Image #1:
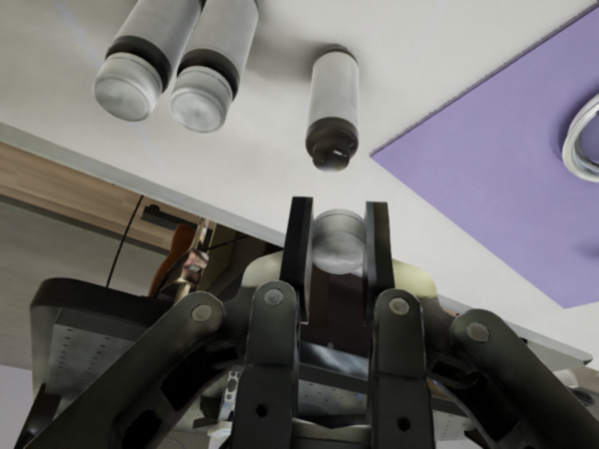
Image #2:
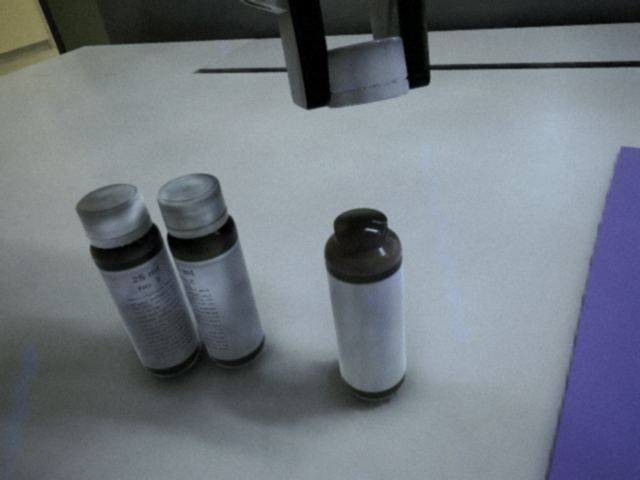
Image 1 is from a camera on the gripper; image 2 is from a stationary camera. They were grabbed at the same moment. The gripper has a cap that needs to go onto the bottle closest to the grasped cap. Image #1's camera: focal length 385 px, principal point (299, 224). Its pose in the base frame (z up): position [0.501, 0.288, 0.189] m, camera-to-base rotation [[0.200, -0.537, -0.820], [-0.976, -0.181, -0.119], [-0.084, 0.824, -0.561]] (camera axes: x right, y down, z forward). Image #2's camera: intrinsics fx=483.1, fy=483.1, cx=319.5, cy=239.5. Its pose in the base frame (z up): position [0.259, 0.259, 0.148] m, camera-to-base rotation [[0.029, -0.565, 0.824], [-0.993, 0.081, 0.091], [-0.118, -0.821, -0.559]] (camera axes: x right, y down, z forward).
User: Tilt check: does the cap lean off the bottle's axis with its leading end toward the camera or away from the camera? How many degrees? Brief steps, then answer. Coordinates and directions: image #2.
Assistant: If it were straight, the cap would be seen about 71° from end-on
It's seen about 86° from end-on
Its rear end leans 86 - 71 = 15° away from the camera, so its leading end points toward the camera
Final answer: toward, 15°
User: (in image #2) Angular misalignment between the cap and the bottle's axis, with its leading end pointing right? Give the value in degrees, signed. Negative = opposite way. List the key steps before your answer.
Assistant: Leading end at (367, 100)
10 mm back along its center line: (361, 59)
If it were straight, that would be at (365, 60)
The difference has a component of 3.3 px left
At about 4.07 px/mm, that's 3.3 / 4.07 = 0.8 mm
Its rear end leans asin(0.8 / 10) = 5° that way, so its leading end points right
Final answer: 5
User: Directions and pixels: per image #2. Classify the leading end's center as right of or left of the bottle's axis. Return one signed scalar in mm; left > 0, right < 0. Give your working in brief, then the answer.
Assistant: Leading end at (367, 100), bottle at (360, 221)
Gap along the axis ≈ 36.1 mm
Pushed straight on, it lands at (375, 219)
Its miss has a component of 15.2 px right
Scale that way ≈ 3.37 px/mm
Offset = 15.2 / 3.37 = 4.5 mm
Final answer: -4.5
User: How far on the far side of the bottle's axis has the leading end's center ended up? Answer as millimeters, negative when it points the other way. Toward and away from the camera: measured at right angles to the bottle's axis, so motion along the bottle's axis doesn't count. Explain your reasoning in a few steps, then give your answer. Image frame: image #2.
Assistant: Image #2: leading end at (367, 100), bottle at (360, 221)
Image #1: leading end at (339, 230), bottle at (330, 160)
Let g be the gap along the axis, d the offset away from image #2's camera, and s the offset to the right in image #2
s ≈ 4.5 mm
In image #2 it looks 30.9 mm out along the axis: 0.84 g + 0.54 d - 0.01 s = 30.9
In image #1 it looks 26.2 mm out along the axis: 0.72 g - 0.67 d + 0.17 s = 26.2
Solving: g = 36.2 mm, d = 1.0 mm
Final answer: 1.0
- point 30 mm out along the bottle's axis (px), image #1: (327, 216)
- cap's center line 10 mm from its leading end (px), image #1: (338, 248)
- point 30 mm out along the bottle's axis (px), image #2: (352, 125)
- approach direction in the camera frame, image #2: [0.12, 0.82, 0.56]
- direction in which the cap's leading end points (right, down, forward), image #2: [0.18, 0.93, 0.32]
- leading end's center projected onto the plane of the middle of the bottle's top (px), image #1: (341, 161)
